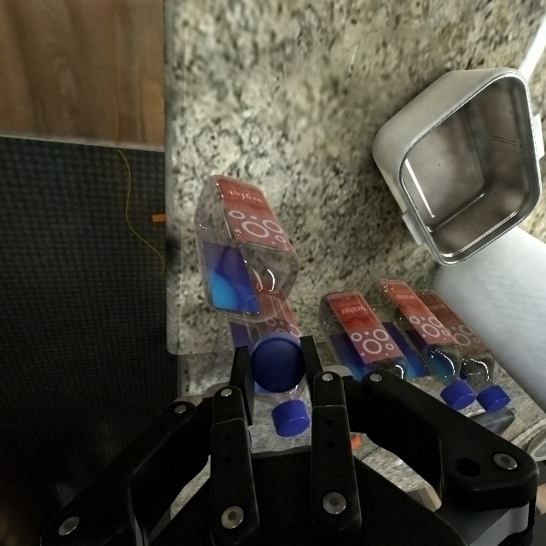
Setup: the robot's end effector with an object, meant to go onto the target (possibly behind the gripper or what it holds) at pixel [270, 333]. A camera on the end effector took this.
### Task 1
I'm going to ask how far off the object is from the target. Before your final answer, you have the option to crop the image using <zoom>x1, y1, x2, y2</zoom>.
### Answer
<zoom>220, 300, 320, 400</zoom>
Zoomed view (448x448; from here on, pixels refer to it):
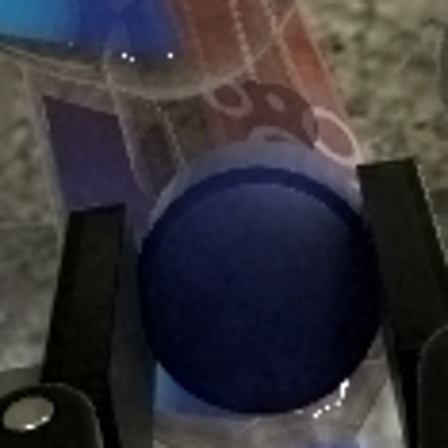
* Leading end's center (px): (261, 258)
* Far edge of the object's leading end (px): (290, 374)
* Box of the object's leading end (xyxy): [142, 139, 379, 376]
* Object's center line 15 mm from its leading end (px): (259, 290)
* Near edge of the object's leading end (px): (232, 142)
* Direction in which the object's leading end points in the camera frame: [0.03, 0.00, 1.00]
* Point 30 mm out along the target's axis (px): (291, 337)
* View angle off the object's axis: 15°
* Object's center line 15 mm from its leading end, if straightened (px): (294, 356)
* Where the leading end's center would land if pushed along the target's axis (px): (233, 175)
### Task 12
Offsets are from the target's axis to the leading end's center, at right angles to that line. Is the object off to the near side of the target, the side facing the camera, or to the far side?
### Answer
far
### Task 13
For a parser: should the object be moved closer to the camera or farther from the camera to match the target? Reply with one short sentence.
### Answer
It should be moved closer to the camera.
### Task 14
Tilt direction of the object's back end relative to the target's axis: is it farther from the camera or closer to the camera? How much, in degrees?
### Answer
Closer, 41°
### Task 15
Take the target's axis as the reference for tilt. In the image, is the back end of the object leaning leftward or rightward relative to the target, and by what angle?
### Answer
Leftward, 5°
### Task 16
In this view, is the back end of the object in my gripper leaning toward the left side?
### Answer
Yes
